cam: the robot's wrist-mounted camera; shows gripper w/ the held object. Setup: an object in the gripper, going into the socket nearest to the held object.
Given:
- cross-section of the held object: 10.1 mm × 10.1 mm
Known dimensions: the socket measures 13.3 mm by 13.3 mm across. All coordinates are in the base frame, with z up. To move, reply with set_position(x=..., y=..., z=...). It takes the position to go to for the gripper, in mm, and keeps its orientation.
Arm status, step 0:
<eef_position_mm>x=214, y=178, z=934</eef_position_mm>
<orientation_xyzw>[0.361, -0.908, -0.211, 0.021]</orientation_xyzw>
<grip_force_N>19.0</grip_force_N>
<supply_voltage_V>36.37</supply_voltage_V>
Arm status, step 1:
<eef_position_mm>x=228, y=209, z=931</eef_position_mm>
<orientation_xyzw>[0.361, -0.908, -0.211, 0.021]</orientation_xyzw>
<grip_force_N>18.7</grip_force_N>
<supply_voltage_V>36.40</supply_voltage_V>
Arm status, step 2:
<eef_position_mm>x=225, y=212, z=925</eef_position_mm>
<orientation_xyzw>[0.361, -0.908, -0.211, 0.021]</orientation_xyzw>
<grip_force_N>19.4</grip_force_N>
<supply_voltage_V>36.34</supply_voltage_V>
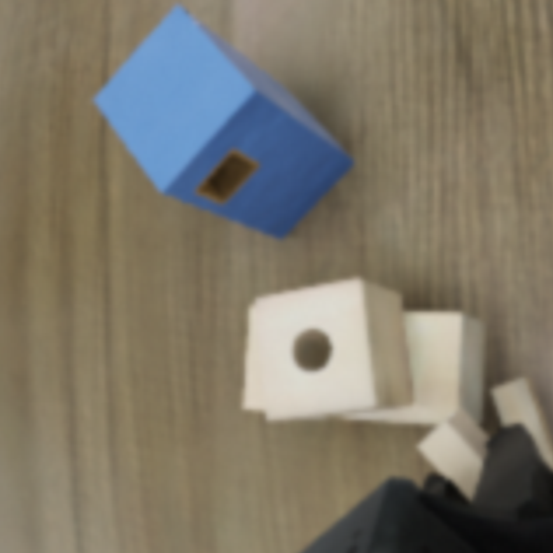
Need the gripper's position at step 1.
x=228, y=209, z=931
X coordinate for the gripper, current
225 mm
